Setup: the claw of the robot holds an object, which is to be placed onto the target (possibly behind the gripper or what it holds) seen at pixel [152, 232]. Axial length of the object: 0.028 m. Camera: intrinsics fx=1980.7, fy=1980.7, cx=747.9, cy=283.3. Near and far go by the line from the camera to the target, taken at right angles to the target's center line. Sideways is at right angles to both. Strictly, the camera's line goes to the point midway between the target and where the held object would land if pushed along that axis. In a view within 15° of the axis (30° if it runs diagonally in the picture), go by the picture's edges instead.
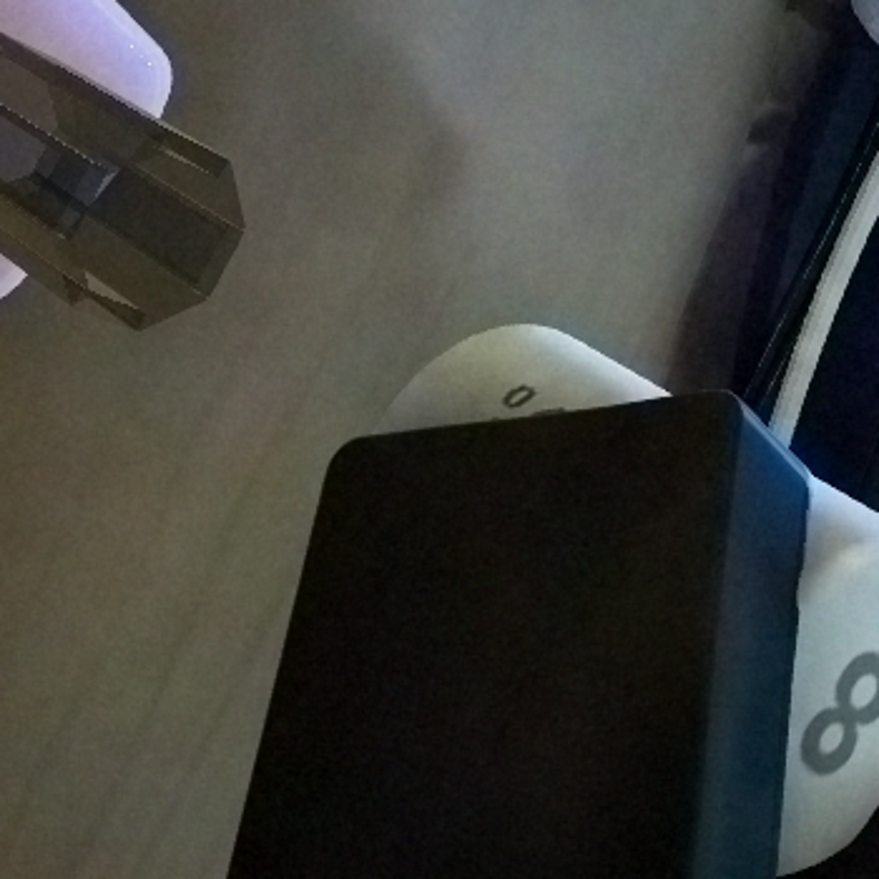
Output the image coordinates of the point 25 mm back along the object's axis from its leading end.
(808, 689)
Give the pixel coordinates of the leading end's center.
(485, 475)
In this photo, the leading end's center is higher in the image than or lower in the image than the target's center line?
Lower
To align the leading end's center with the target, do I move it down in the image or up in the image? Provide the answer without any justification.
Up
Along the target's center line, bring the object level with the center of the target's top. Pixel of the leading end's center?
(179, 266)
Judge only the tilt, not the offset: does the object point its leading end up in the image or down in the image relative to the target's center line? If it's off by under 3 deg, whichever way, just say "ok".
ok
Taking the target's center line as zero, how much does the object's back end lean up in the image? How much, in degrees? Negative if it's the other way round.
1
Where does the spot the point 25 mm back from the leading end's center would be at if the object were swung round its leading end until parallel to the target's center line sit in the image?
(808, 697)
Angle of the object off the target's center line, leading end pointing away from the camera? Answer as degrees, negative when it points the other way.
1
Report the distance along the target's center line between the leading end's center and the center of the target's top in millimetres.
33.3 mm
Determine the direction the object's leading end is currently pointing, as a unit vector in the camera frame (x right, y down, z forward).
[-0.69, -0.33, 0.65]
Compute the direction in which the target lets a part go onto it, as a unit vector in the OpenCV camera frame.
[-0.68, -0.35, 0.64]
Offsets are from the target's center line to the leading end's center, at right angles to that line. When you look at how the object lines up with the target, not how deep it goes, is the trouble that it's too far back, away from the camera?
Yes
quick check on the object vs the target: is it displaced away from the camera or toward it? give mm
away from the camera, 3.2 mm
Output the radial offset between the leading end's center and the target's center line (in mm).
3.3 mm
